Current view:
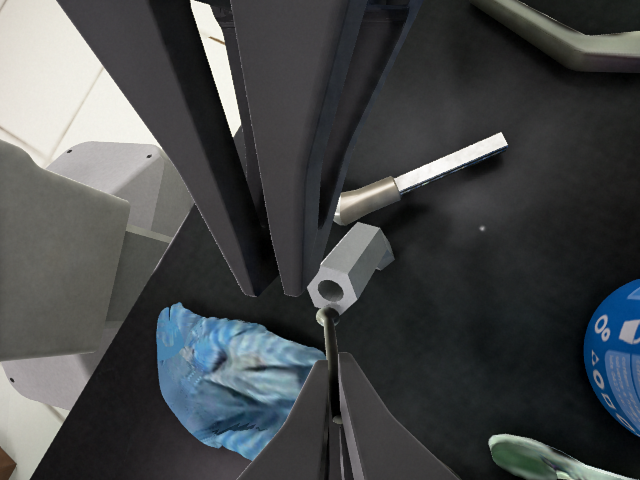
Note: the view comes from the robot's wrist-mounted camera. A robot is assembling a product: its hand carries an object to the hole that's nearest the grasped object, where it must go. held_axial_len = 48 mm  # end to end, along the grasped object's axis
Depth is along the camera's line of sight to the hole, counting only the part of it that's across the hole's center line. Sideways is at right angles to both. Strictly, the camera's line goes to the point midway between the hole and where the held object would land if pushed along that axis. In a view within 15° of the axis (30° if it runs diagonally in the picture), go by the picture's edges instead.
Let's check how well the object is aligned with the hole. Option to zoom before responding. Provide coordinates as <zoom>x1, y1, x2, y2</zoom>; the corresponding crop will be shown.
<zoom>250, 270, 370, 390</zoom>
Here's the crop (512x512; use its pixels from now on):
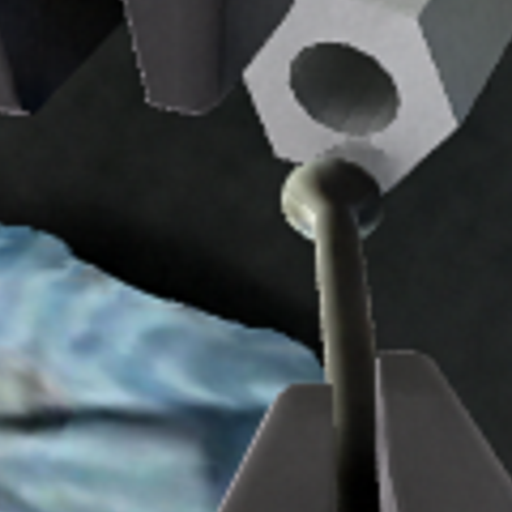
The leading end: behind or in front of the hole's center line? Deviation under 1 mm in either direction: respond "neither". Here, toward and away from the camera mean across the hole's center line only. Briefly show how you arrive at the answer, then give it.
Leading end at [333, 195], hole at [343, 89]
Gap along the axis ≈ 2.8 mm
Pushed straight in, it lands at [345, 177]
Its miss has a component of 70.9 px away from the viewer
Scale that way ≈ 10.09 px/mm
Offset = 70.9 / 10.09 = 7.0 mm
Final answer: Behind
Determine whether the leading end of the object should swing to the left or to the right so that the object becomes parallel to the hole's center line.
Right
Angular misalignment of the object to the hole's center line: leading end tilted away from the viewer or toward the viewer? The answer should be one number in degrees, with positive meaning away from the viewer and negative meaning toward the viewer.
14
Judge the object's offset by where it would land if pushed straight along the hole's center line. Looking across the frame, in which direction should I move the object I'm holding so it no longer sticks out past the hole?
To the left.
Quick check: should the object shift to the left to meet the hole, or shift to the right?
It should shift to the left.
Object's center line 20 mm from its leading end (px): [339, 342]
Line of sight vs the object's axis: 30°
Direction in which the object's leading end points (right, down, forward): [0.00, -0.34, 0.94]
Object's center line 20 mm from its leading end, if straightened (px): [234, 345]
